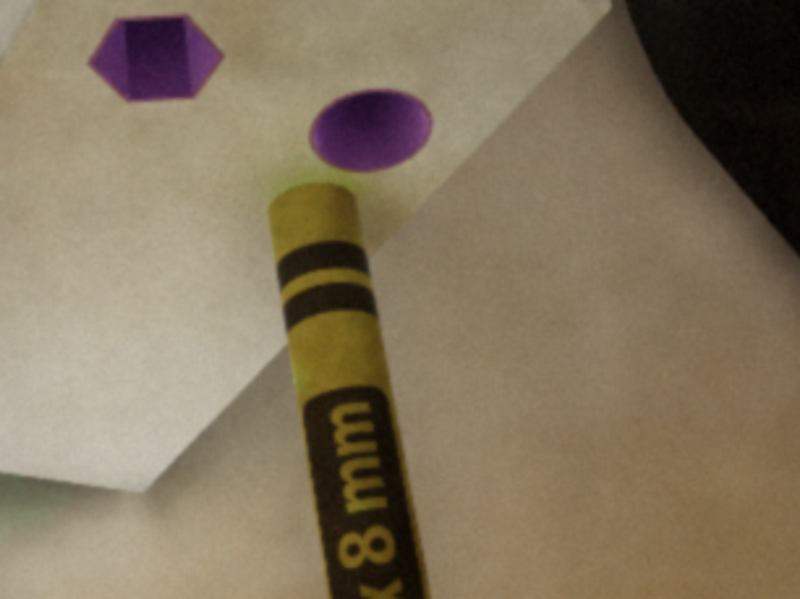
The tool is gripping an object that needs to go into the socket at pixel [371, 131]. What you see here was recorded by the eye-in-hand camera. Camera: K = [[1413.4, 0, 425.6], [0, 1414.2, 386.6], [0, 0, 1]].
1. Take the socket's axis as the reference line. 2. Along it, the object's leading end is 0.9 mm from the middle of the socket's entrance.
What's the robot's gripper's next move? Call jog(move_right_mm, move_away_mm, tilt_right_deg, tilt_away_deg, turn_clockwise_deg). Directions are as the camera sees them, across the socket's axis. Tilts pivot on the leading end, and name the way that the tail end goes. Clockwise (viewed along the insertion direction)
jog(6.2, -7.4, -1, -7, 0)
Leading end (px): [311, 204]
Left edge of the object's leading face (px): [266, 212]
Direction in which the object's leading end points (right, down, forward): [-0.18, -0.91, 0.38]
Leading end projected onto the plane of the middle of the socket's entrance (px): [310, 196]
